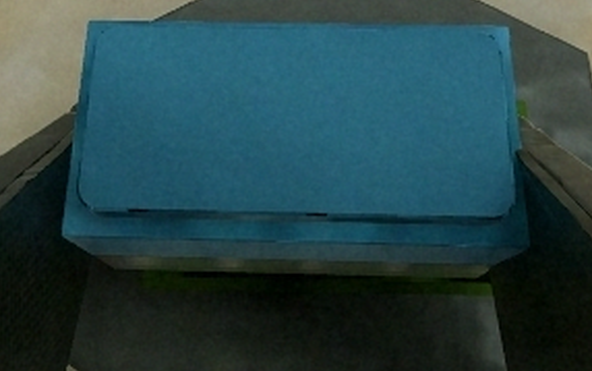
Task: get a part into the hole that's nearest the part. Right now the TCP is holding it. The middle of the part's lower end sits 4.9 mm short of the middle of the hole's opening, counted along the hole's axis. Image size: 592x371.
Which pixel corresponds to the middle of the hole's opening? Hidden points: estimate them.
(343, 189)
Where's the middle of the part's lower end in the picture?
(295, 181)
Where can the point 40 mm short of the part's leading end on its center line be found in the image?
(295, 122)
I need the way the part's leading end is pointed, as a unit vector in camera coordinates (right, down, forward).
[0.03, 0.44, 0.90]
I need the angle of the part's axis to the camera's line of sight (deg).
12°
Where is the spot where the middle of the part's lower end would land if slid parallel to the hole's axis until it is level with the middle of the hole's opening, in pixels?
(294, 189)
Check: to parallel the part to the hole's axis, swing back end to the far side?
yes
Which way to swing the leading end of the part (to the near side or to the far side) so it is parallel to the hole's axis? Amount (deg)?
near side, 5°
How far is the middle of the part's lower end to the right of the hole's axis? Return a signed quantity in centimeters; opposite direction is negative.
-0.91
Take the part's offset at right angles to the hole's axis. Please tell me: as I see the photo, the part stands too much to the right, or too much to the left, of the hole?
Too much to the left
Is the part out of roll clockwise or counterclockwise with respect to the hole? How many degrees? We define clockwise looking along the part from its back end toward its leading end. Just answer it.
0°
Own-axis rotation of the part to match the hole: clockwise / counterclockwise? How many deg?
0°
